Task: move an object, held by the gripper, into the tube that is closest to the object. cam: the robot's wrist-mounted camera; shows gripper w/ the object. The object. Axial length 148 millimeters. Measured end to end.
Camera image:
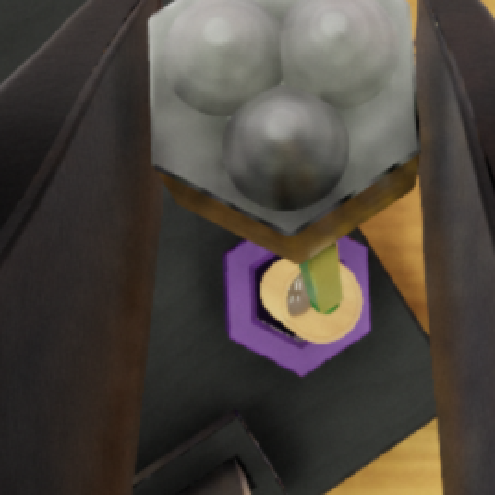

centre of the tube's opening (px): (321, 300)
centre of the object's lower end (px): (326, 299)
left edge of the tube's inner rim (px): (286, 300)
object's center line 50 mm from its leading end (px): (316, 254)
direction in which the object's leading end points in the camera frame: [0.04, 0.33, 0.94]

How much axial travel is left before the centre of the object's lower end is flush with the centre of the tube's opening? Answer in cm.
Unclear when looking along the axis: roughly 0.60 to 3.40 cm. A look from the side would help.
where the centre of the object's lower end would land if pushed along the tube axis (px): (319, 297)

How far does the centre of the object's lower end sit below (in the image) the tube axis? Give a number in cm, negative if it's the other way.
-0.04

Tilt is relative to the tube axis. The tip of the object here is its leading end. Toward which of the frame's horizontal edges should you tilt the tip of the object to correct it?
Toward the top edge

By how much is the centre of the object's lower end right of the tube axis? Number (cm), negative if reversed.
-0.03

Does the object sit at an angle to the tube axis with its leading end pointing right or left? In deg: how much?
right, 5.9 degrees
